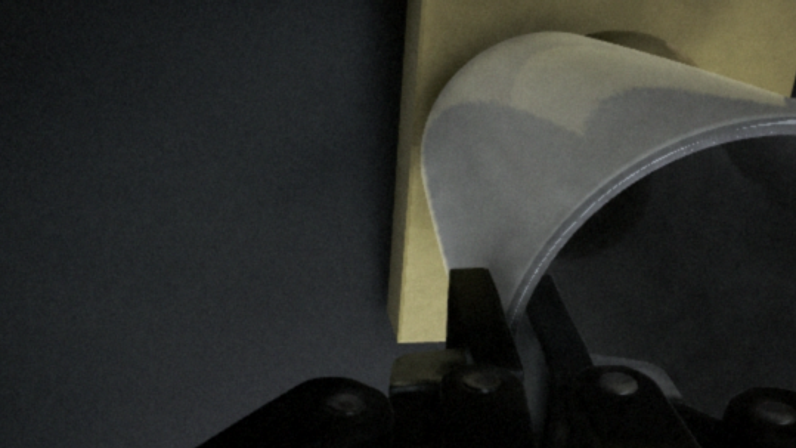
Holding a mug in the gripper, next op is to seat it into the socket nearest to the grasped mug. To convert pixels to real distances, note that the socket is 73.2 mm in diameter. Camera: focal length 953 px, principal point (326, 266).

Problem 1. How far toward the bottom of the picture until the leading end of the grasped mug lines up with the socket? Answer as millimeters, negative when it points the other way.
3
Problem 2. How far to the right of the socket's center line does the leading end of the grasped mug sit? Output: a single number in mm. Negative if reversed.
-21
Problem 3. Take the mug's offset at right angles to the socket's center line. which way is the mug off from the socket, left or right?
left
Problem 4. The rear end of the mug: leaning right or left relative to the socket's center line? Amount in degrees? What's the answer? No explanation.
2° left
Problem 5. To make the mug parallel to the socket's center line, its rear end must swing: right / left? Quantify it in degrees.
2° right
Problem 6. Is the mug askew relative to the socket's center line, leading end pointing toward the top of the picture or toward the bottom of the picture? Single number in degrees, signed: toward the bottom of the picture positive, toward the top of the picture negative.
3
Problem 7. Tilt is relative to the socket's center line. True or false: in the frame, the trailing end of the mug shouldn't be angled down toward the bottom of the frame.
False
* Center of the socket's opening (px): (599, 153)
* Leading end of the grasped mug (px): (537, 150)
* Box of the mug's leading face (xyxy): [419, 31, 652, 257]
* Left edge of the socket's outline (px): (479, 157)
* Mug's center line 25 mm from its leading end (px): (561, 177)
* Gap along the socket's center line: 5 mm
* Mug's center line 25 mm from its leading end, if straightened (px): (564, 181)
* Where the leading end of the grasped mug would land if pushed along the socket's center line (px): (532, 145)
